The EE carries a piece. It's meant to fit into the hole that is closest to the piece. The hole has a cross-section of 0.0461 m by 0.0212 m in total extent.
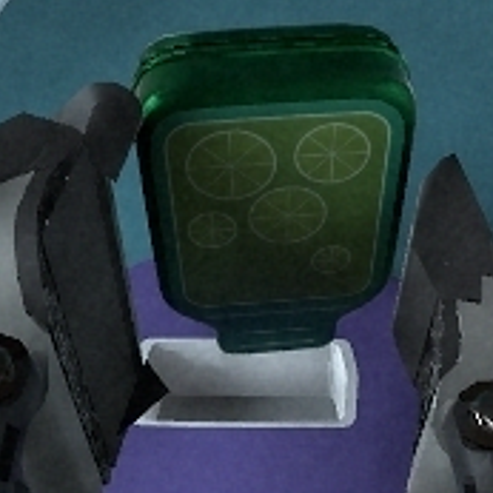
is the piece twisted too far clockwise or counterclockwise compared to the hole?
counterclockwise

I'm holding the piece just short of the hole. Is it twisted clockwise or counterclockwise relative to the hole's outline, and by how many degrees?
Counterclockwise, 6 degrees.

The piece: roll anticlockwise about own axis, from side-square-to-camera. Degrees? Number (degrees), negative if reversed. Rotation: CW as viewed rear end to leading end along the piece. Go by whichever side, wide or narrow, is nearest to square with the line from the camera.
6

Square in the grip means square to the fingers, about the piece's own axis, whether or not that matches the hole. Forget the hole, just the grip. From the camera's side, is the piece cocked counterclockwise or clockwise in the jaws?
counterclockwise

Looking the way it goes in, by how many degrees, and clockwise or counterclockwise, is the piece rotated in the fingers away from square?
It's rotated 7° counterclockwise away from square.

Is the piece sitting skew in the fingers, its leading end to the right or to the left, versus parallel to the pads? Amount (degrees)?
0°

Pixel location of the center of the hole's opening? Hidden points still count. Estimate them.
(243, 381)

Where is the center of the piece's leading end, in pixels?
(272, 322)

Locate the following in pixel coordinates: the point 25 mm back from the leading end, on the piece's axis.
(272, 237)

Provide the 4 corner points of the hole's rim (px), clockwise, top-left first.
(146, 342), (344, 342), (348, 422), (137, 420)

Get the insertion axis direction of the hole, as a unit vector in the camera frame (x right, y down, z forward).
[0.03, 0.67, 0.74]

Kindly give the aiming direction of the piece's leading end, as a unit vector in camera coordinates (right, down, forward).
[0.03, 0.66, 0.75]

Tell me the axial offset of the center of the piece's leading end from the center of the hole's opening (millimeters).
22.0

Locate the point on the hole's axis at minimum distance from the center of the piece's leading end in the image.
(239, 322)

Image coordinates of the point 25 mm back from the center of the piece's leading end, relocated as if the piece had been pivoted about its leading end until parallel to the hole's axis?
(271, 237)

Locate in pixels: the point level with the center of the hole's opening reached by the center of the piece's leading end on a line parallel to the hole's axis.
(273, 381)
